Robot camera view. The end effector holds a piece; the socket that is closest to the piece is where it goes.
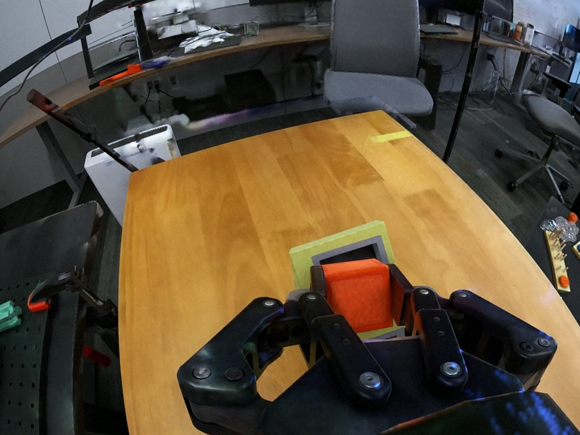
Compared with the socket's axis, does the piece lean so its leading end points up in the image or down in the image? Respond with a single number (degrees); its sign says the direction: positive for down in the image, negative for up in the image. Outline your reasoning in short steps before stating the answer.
Leading end at (350, 289)
20 mm back along its center line: (356, 298)
If it were straight, that would be at (355, 299)
The difference has a component of 1.3 px up in the image
At about 1.64 px/mm, that's 1.3 / 1.64 = 0.8 mm
Its rear end leans asin(0.8 / 20) = 2° that way, so its leading end points down in the image
Answer: 2
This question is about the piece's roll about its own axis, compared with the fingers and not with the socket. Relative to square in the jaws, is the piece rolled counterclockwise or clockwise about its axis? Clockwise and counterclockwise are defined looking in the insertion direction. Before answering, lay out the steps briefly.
Across its leading end, its midline runs from (321, 293) to (377, 285)
Square in the fingers, that would run from (321, 290) to (377, 289)
So it's rolled about 8° counterclockwise
Answer: counterclockwise
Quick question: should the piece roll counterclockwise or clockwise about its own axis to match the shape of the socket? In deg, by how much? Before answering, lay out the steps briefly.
Across its leading end, its midline runs from (321, 293) to (377, 285)
Matched to the socket, that would run from (322, 298) to (376, 280)
So it's rolled about 11° clockwise
Answer: counterclockwise, 11°
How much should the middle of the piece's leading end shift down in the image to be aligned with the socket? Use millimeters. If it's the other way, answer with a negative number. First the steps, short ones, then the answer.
Leading end at (350, 289), socket at (356, 279)
Gap along the axis ≈ 11.1 mm
Pushed straight in, it lands at (347, 285)
Its miss has a component of 5.3 px down in the image
Scale that way ≈ 1.41 px/mm
Offset = 5.3 / 1.41 = 3.8 mm
Answer: -3.8
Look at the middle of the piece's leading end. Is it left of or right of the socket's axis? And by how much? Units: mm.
left, 6.1 mm
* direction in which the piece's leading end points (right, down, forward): [0.03, 0.00, 1.00]
